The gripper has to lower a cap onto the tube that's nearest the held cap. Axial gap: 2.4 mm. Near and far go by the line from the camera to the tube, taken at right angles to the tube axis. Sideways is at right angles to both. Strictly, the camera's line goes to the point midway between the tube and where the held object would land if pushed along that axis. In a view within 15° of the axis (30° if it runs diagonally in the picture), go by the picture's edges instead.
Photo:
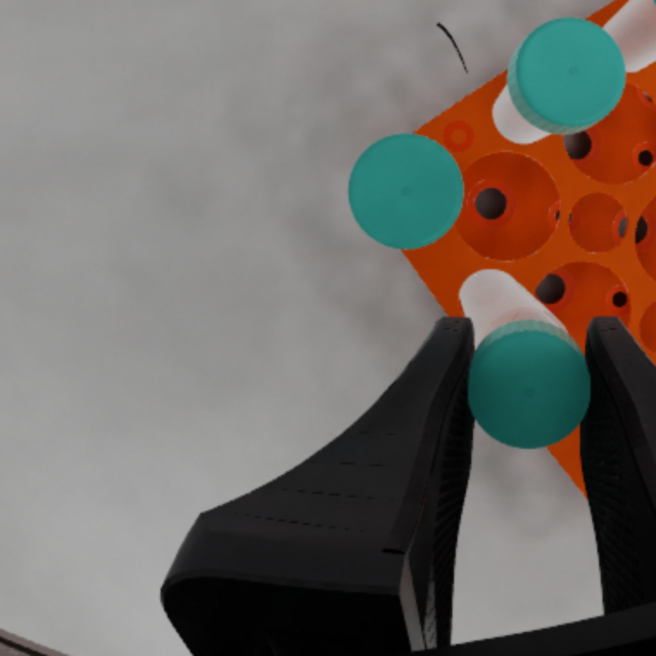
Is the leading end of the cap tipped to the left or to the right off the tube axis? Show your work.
Leading end at [528, 378]
10 mm back along its center line: [529, 391]
If it were straight, that would be at [536, 394]
The difference has a component of 5.0 px to the left
At about 6.16 px/mm, that's 5.0 / 6.16 = 0.8 mm
Its back end leans asin(0.8 / 10) = 5° that way, so its leading end points to the right
Answer: right
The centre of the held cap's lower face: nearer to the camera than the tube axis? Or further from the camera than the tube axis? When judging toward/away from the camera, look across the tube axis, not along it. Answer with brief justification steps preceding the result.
Leading end at [528, 378], tube at [526, 353]
Gap along the axis ≈ 2.4 mm
Pushed straight on, it lands at [526, 374]
Its miss has a component of 19.0 px further from the camera
Scale that way ≈ 5.29 px/mm
Offset = 19.0 / 5.29 = 3.6 mm
Answer: further
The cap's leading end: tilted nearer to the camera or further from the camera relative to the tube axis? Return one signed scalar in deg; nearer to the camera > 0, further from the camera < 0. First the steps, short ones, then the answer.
Leading end at [528, 378]
10 mm back along its center line: [529, 391]
If it were straight, that would be at [536, 394]
The difference has a component of 6.2 px nearer to the camera
At about 5.76 px/mm, that's 6.2 / 5.76 = 1.1 mm
Its back end leans asin(1.1 / 10) = 6° that way, so its leading end points further from the camera
Answer: -6
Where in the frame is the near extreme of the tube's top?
[504, 312]
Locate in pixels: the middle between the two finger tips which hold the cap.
[528, 355]
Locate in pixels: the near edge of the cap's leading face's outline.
[500, 325]
